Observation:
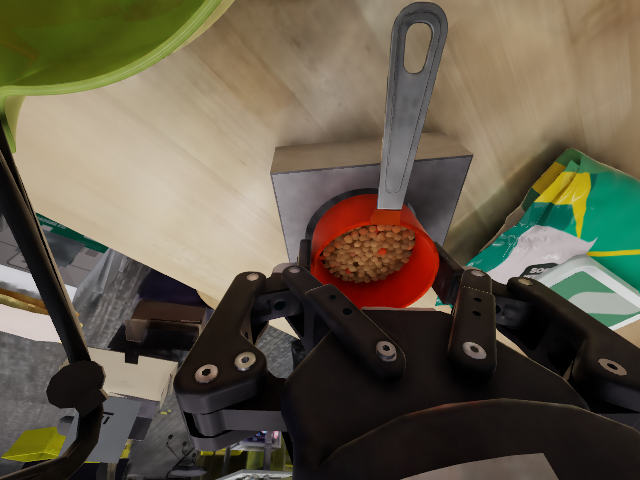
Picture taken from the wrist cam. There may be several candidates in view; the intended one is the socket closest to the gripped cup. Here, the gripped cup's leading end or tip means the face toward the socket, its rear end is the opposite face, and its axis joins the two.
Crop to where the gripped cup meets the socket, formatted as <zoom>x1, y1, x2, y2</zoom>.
<zoom>260, 120, 470, 330</zoom>
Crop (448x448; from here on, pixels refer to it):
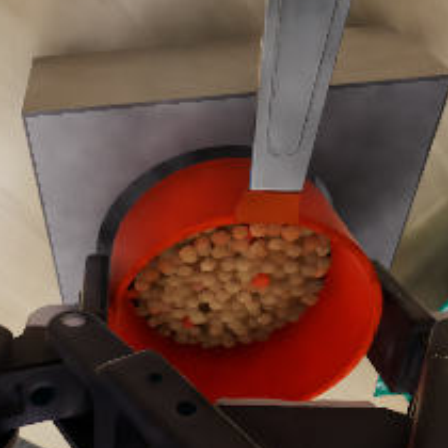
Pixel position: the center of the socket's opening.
(215, 251)
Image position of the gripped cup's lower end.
(223, 260)
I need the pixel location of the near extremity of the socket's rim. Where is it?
(187, 151)
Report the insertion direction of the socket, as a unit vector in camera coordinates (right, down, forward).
[-0.05, -0.65, 0.76]
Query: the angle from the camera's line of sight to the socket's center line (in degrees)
42°
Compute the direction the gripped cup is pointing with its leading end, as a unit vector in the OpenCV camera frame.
[-0.01, -0.57, 0.82]
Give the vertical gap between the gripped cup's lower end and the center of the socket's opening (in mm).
6 mm
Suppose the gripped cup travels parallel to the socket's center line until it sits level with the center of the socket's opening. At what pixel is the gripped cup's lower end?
(220, 248)
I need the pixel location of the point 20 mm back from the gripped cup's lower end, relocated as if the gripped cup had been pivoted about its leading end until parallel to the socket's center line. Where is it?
(236, 305)
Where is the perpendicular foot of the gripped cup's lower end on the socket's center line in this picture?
(218, 263)
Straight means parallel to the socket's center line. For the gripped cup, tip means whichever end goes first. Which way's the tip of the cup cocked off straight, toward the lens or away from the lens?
Away
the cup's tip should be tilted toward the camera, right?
yes
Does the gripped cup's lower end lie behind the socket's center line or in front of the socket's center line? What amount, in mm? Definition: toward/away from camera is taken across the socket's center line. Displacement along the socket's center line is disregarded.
in front, 1 mm
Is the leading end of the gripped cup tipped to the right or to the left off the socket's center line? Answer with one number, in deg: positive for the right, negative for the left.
0
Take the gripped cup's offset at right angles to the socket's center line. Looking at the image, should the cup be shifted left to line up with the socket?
Yes
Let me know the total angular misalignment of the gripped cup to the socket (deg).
7°
